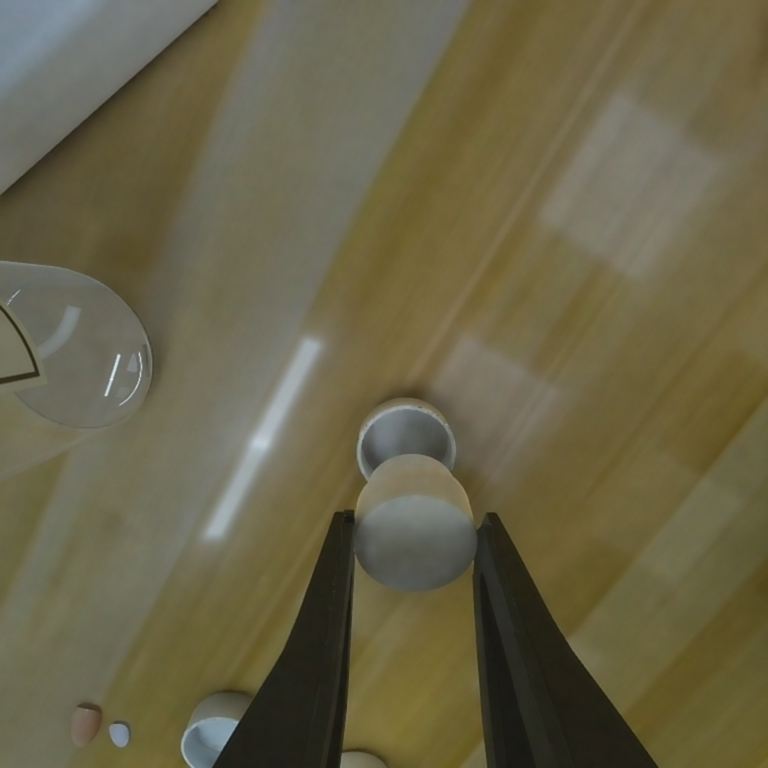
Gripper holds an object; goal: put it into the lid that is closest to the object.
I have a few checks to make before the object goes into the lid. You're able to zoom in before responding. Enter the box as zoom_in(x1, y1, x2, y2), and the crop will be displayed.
zoom_in(270, 370, 480, 580)
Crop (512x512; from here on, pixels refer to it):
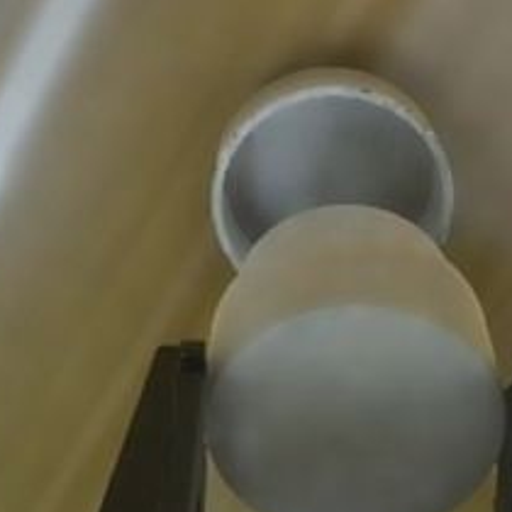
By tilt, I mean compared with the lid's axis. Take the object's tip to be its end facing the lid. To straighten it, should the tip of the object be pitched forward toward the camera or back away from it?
The tip should be pitched back away from the camera.
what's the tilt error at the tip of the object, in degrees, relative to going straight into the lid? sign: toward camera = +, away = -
+8°
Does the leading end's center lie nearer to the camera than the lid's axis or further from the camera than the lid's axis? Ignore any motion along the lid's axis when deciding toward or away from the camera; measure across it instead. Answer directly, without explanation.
further
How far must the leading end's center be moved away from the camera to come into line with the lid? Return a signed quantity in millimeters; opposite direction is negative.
-10.0
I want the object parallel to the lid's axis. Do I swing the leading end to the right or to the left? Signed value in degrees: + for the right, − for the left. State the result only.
-2
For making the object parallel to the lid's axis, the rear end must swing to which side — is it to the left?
no
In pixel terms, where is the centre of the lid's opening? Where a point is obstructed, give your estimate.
(332, 202)
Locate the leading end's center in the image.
(344, 299)
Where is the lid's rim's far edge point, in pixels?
(347, 303)
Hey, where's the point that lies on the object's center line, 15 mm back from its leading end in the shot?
(350, 376)
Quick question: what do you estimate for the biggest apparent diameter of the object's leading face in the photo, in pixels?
218
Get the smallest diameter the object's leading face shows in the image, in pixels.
181
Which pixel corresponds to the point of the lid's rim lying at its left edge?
(221, 218)
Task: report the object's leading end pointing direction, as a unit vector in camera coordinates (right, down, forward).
[0.01, -0.36, 0.93]
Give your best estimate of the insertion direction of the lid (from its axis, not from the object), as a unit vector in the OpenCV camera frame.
[-0.01, -0.24, 0.97]
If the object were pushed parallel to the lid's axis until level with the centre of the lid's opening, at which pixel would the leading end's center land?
(339, 268)
